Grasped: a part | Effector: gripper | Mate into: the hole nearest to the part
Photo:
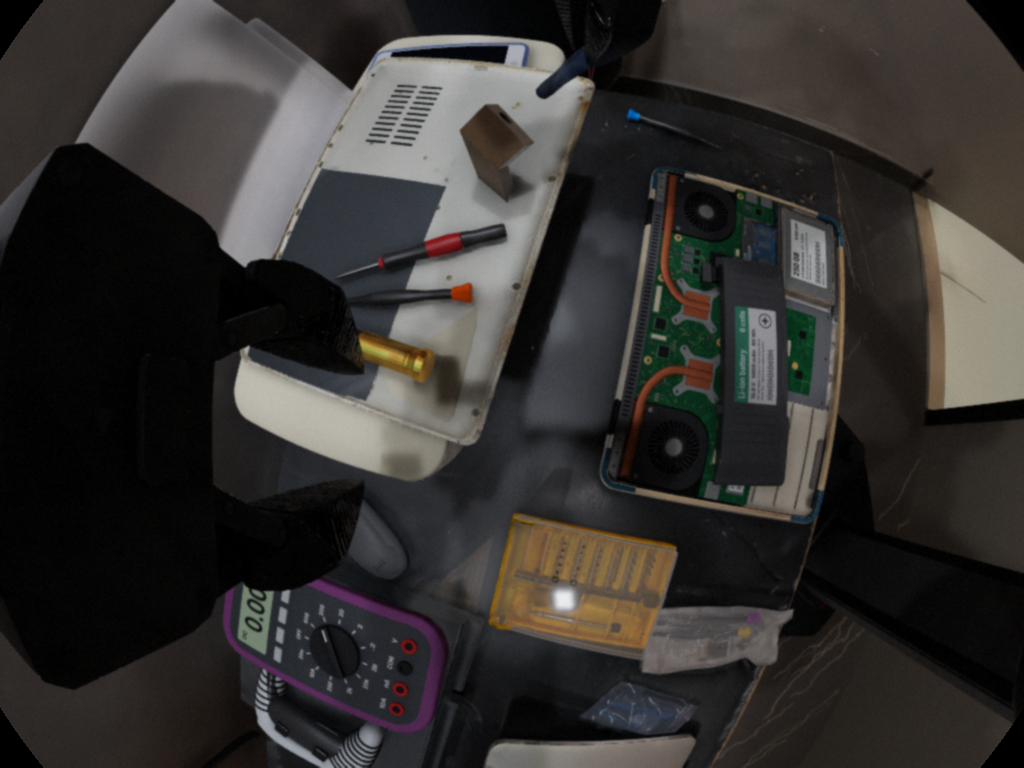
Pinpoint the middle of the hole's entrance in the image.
(505, 118)

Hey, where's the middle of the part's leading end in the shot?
(538, 96)

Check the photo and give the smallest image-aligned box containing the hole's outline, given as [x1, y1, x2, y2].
[499, 112, 511, 124]

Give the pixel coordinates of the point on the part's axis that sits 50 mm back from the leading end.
(596, 49)

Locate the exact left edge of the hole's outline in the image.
(499, 112)

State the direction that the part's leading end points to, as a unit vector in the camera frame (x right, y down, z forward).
[-0.70, 0.42, 0.58]

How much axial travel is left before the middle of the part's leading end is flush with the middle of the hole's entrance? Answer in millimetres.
26.6 mm

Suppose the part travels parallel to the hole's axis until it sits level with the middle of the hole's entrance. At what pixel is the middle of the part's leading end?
(510, 121)

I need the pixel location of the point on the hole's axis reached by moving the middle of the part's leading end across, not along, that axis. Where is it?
(534, 92)

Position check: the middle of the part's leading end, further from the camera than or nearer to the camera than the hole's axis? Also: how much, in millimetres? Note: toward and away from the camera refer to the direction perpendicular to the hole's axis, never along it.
Can't tell exactly from this view: somewhere between 4.0 mm nearer and 9.0 mm further. A closer look or another angle would help.

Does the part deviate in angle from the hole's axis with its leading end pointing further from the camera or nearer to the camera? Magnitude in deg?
Nearer, 1°
